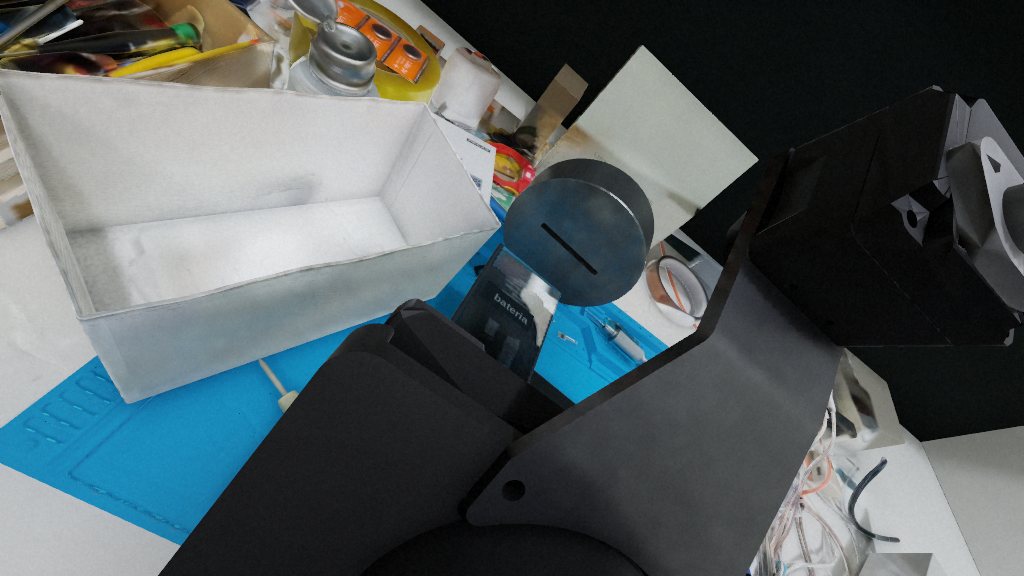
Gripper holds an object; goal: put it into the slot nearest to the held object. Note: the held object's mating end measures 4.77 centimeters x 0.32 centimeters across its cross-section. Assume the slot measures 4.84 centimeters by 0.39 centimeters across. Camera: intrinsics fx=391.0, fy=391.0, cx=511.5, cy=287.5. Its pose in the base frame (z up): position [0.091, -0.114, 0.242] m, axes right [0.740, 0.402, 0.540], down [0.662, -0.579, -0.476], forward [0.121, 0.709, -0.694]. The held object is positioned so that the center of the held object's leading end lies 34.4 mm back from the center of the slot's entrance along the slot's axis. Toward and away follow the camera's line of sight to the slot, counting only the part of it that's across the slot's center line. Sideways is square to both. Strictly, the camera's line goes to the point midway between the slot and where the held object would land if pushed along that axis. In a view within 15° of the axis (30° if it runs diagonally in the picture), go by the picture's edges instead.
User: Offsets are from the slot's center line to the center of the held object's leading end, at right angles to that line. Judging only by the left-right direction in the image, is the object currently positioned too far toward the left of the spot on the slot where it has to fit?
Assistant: Yes

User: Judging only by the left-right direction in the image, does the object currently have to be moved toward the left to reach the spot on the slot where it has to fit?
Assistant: No

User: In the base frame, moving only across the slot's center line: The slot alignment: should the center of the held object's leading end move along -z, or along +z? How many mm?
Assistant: +z, 5 mm

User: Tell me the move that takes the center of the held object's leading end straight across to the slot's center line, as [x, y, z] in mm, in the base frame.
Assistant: [12.8, 0.0, 5.0]

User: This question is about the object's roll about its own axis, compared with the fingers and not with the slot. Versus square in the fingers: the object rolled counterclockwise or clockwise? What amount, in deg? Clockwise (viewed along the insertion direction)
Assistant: 0 degrees

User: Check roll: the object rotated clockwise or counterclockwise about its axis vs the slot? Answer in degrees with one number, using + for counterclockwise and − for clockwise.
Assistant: -1

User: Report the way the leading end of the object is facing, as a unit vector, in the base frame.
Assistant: [-0.08, 1.00, -0.05]

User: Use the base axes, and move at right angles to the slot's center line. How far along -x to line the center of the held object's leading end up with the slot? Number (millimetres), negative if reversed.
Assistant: -13

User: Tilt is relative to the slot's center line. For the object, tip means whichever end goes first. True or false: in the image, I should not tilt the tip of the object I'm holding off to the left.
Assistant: True

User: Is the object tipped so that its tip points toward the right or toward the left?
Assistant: Its tip points toward the left.

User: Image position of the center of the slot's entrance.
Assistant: (569, 249)

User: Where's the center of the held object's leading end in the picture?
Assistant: (530, 269)

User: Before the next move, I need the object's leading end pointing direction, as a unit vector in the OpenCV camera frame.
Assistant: [0.32, -0.61, 0.73]

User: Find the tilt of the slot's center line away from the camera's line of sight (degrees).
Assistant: 36 degrees

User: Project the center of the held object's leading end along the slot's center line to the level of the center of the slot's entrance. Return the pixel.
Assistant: (550, 240)
